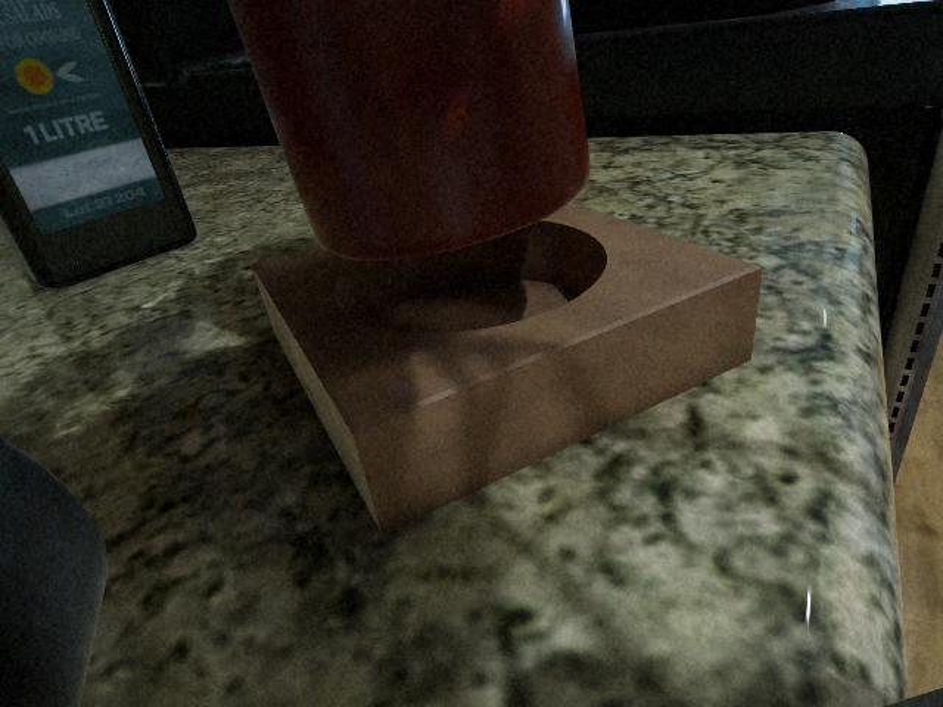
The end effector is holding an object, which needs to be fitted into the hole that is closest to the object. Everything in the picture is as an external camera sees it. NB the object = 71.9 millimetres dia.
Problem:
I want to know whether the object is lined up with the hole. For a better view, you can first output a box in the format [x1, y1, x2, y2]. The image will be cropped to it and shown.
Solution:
[210, 0, 770, 560]
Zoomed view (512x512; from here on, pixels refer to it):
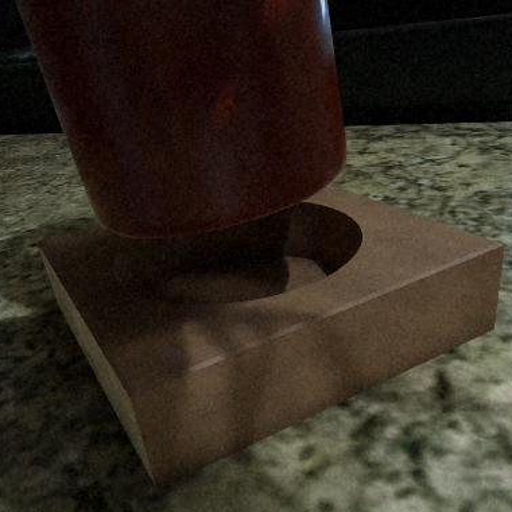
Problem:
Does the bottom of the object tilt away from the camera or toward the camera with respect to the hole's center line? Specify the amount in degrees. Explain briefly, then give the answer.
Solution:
If it were straight, the object would be seen about 73° from end-on
It's seen about 76° from end-on
Its top leans 76 - 73 = 3° away from the camera, so its bottom points toward the camera
So: toward, 3°
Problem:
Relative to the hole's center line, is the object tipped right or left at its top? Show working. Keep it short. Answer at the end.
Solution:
Bottom at (222, 193)
30 mm back along its center line: (194, 82)
If it were straight, that would be at (205, 80)
The difference has a component of 10.9 px left
At about 3.86 px/mm, that's 10.9 / 3.86 = 2.8 mm
Its top leans asin(2.8 / 30) = 5° that way, so its bottom points right
So: left
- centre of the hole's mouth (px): (236, 243)
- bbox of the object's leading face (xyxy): [106, 156, 343, 242]
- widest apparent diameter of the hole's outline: 251 px
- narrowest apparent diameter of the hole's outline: 98 px
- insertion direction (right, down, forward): [0.13, 0.85, 0.51]
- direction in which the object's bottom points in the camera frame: [0.23, 0.86, 0.46]
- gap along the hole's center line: 14.4 mm
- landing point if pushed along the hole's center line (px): (229, 240)
